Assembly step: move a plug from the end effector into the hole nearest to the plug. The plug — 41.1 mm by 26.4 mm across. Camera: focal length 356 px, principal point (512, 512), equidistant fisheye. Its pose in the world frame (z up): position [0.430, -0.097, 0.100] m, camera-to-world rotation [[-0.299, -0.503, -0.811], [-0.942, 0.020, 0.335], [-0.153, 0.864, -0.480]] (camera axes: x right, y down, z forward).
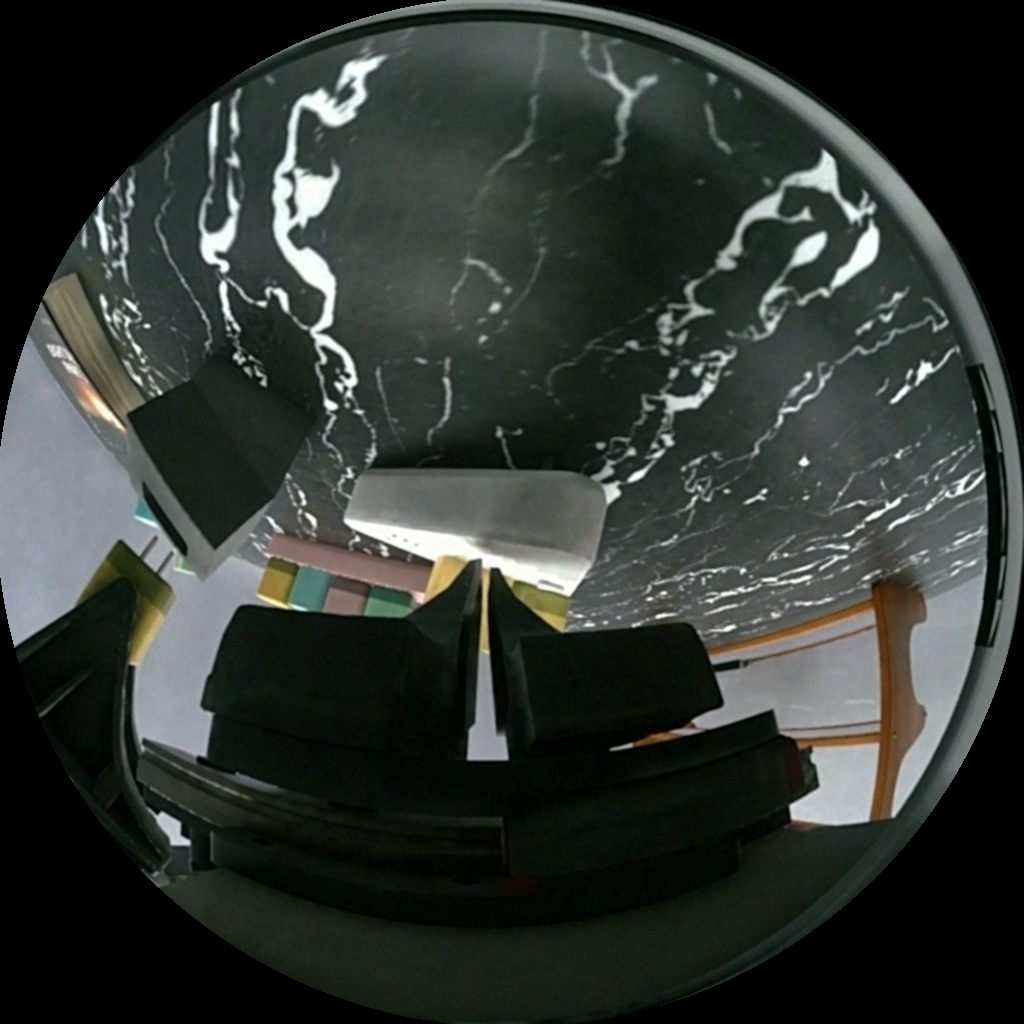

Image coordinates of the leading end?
(165, 544)
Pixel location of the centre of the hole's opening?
(163, 520)
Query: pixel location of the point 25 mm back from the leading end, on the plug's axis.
(139, 581)
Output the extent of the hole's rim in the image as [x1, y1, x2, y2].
[141, 476, 188, 559]
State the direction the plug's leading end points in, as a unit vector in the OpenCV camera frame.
[0.19, -0.69, 0.69]
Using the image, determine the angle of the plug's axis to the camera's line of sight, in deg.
80 degrees
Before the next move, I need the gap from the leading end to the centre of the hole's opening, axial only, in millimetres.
4 mm
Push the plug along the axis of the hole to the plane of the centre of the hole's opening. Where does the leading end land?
(170, 539)
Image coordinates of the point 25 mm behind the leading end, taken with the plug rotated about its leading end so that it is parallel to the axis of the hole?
(133, 575)
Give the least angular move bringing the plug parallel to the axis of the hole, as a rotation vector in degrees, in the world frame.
[-2, 10, 1]
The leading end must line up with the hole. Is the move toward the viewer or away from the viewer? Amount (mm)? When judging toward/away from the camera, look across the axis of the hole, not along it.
Unclear from this view: probably between 20 mm toward and 9 mm toward. A closer look or another angle would help.
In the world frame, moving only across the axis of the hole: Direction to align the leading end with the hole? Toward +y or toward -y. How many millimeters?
Can't tell exactly from this view: probably between 12 mm -y and 2 mm -y. I'd look again from closer, or from another side.
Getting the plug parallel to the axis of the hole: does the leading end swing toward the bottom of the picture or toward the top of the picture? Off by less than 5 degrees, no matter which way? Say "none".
down
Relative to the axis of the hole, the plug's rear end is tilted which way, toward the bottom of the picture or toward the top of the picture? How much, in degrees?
down, 10 degrees
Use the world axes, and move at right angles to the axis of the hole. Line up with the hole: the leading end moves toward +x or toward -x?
+x
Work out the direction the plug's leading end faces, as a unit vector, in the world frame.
[-0.27, 0.04, -0.96]
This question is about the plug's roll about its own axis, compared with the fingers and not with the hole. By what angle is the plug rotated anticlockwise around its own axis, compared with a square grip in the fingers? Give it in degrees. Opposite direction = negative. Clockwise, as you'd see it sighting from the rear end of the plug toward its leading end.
8
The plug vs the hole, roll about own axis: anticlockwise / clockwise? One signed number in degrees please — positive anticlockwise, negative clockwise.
6
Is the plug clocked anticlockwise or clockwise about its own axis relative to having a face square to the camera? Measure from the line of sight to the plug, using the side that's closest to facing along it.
anticlockwise
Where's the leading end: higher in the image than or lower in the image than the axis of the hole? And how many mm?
lower, 10 mm
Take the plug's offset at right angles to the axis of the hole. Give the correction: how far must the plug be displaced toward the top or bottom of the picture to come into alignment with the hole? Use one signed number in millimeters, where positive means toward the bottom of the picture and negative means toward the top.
-10 mm
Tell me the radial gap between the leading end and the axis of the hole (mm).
15 mm
